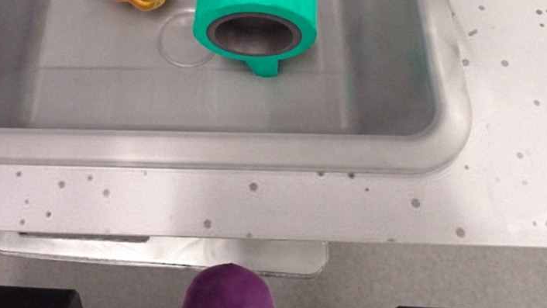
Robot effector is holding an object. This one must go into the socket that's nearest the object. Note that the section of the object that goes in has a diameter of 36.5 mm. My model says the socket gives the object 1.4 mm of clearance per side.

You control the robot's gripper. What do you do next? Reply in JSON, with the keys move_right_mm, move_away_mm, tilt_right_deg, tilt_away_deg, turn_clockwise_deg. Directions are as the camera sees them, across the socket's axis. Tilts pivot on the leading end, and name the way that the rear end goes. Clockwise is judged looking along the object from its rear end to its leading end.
{"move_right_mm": 2.2, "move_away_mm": 0.7, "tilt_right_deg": -1, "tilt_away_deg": 0, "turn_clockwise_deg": 0}
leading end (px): x=231, y=262
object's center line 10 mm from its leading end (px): x=229, y=290
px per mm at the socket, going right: 2.0
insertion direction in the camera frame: [0.10, -0.94, 0.33]
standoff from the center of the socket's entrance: 102.2 mm
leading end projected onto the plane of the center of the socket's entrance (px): x=248, y=36
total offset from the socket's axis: 2.3 mm
